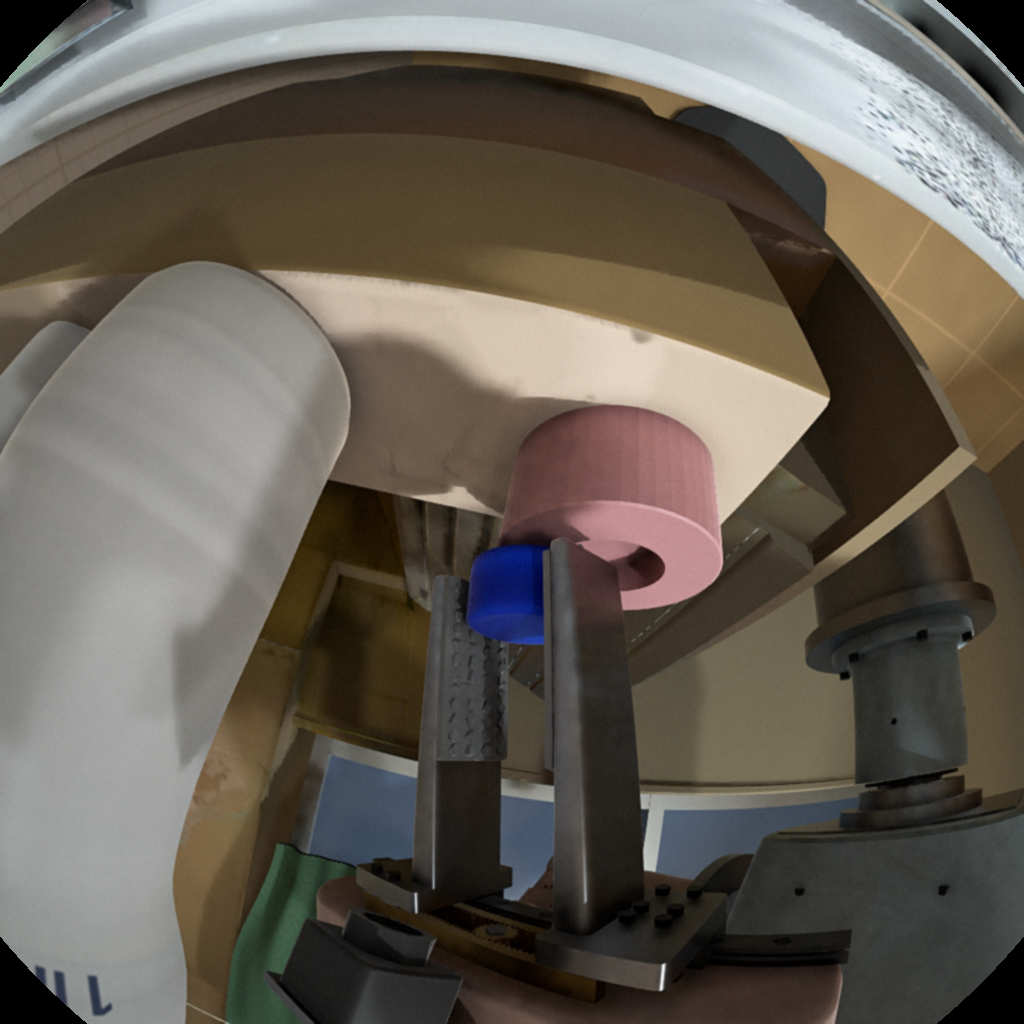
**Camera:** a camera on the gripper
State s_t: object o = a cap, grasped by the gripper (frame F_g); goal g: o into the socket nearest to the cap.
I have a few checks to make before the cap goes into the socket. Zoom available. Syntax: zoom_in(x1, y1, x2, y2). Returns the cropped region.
zoom_in(300, 410, 740, 850)
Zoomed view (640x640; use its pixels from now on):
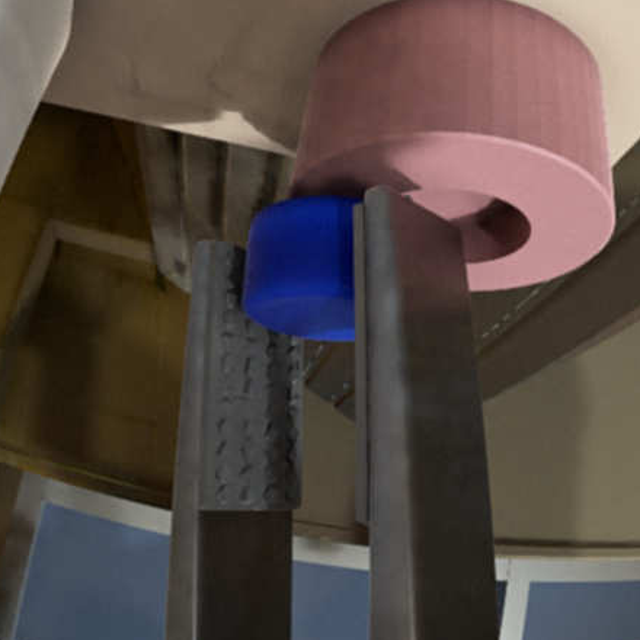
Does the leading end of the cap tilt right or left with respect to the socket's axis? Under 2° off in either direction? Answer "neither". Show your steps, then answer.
Leading end at (332, 234)
10 mm back along its center line: (330, 284)
If it were straight, that would be at (324, 283)
The difference has a component of 5.3 px right
At about 5.48 px/mm, that's 5.3 / 5.48 = 1.0 mm
Its rear end leans asin(1.0 / 10) = 6° that way, so its leading end points left
=> Left
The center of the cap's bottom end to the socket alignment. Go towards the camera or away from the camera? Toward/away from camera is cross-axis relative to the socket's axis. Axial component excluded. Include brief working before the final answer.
Leading end at (332, 234), socket at (449, 230)
Gap along the axis ≈ 5.5 mm
Pushed straight in, it lands at (337, 209)
Its miss has a component of 8.2 px towards the camera
Scale that way ≈ 2.37 px/mm
Offset = 8.2 / 2.37 = 3.5 mm
=> Away
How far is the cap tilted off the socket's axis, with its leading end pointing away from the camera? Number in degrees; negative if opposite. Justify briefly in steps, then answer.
Leading end at (332, 234)
10 mm back along its center line: (330, 284)
If it were straight, that would be at (324, 283)
The difference has a component of 0.5 px away from the camera
At about 2.02 px/mm, that's 0.5 / 2.02 = 0.2 mm
Its rear end leans asin(0.2 / 10) = 1° that way, so its leading end points towards the camera
=> -1
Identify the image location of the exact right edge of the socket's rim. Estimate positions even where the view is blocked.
(529, 238)
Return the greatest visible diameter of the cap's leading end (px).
166 px
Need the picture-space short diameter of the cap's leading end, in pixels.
69 px
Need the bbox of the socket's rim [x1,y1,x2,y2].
[368, 188, 531, 263]
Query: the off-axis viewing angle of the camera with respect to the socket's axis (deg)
63°
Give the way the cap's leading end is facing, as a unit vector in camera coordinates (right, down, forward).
[0.07, -0.85, 0.52]
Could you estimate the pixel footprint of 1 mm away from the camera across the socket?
2.4
